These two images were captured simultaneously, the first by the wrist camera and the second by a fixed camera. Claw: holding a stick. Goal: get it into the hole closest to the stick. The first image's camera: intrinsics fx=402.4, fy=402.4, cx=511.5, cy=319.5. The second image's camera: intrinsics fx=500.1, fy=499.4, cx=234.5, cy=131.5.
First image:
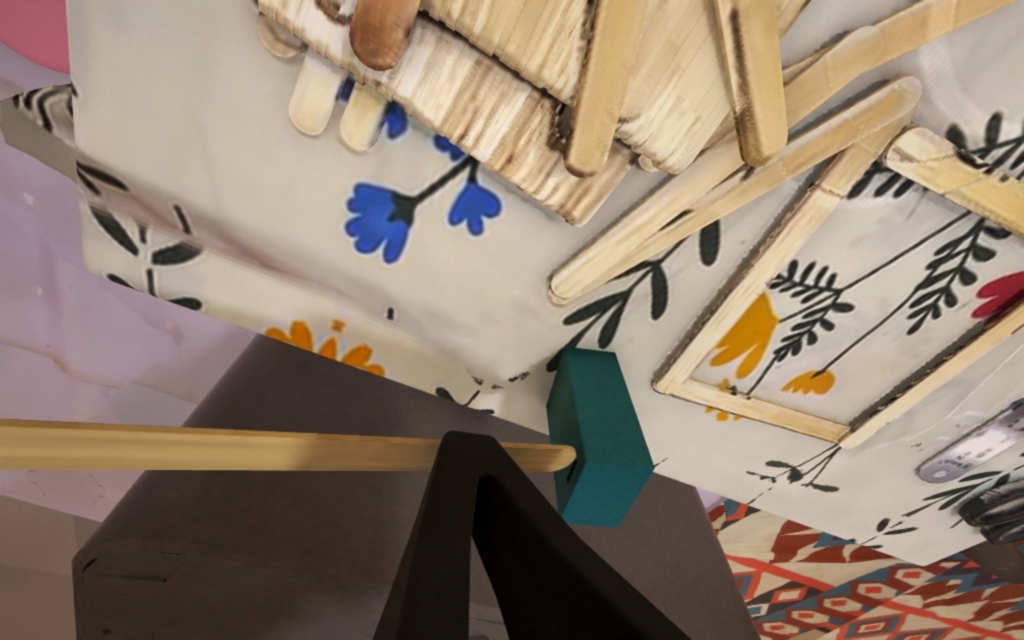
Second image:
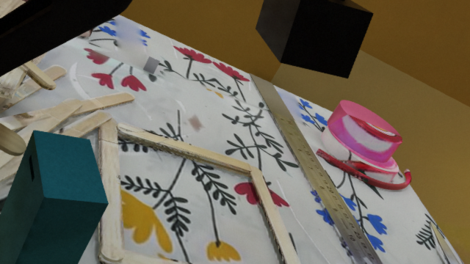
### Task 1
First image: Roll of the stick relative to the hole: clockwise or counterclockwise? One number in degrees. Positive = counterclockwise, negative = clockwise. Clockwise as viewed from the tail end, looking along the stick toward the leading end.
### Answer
0
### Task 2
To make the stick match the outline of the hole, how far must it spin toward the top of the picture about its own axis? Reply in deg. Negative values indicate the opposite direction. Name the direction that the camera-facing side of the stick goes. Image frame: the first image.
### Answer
0
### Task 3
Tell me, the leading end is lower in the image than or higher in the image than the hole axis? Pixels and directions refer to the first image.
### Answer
Higher
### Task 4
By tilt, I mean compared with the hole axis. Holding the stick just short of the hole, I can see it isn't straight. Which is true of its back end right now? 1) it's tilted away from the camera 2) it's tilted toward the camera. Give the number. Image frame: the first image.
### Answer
2
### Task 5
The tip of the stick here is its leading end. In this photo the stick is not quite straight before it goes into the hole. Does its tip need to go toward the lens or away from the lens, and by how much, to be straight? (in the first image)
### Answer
Toward the lens, 25°
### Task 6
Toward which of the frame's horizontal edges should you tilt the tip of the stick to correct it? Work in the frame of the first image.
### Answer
Toward the bottom edge
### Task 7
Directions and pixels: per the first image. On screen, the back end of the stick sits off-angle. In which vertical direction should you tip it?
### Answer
Up
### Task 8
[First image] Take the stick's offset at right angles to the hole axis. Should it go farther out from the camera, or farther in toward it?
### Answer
Farther out from the camera, 7.0 mm.
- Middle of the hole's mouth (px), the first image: [571, 470]
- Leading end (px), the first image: [572, 459]
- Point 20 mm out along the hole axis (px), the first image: [513, 465]
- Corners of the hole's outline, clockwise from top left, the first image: [576, 456], [577, 462], [567, 484], [566, 478]
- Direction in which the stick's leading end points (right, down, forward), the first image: [0.84, 0.19, 0.51]
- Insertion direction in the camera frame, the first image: [0.99, 0.12, 0.11]
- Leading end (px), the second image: [24, 151]
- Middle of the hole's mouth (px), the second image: [31, 168]
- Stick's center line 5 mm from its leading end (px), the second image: [12, 143]
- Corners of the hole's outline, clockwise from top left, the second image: [30, 154], [34, 177], [32, 182], [28, 159]
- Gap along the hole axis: 2.0 mm
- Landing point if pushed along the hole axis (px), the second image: [30, 151]
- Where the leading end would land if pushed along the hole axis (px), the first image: [578, 459]
